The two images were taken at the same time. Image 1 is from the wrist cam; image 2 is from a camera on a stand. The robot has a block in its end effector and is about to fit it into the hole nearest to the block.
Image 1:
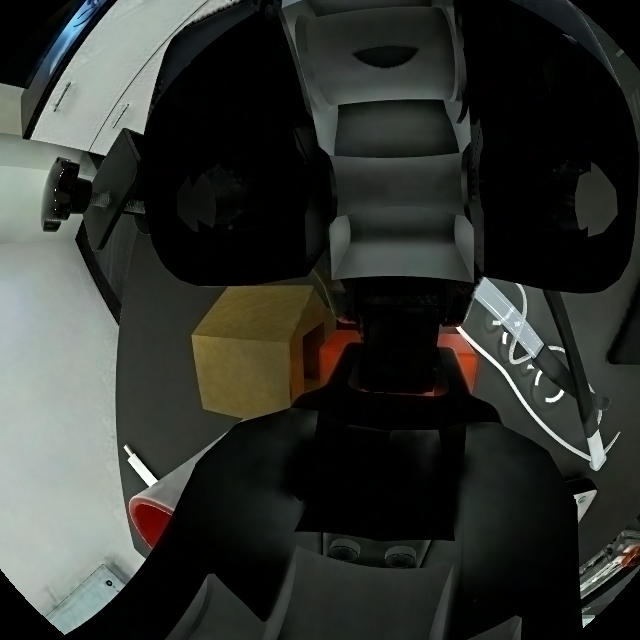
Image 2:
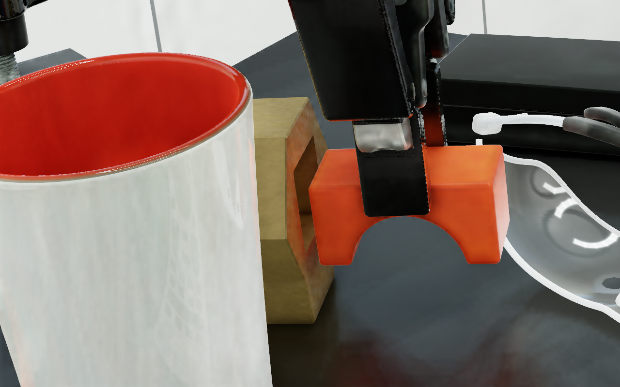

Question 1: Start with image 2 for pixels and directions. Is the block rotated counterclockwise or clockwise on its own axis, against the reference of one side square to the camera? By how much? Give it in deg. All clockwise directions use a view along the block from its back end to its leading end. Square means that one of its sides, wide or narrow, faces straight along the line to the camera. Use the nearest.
Counterclockwise, 28 deg
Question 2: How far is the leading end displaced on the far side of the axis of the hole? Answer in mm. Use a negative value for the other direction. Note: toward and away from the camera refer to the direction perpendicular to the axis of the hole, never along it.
-2
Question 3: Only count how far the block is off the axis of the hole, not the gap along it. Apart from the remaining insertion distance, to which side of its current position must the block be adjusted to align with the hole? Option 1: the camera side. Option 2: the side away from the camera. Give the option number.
2
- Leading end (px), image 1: [328, 368]
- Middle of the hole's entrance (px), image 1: [315, 361]
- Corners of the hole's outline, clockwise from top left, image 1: [302, 336], [324, 320], [325, 379], [305, 408]
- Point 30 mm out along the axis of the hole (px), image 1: [384, 366]
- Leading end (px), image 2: [322, 206]
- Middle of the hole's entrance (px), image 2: [309, 193]
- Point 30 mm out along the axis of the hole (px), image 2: [395, 191]
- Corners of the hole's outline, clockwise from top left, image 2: [313, 134], [324, 213], [305, 254], [293, 172]
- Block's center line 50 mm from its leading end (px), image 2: [468, 204]
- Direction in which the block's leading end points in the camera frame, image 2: [-0.97, 0.02, 0.25]
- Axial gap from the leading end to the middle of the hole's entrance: 5 mm
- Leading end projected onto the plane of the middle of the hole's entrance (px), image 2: [307, 207]
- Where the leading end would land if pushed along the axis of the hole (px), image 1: [317, 367]
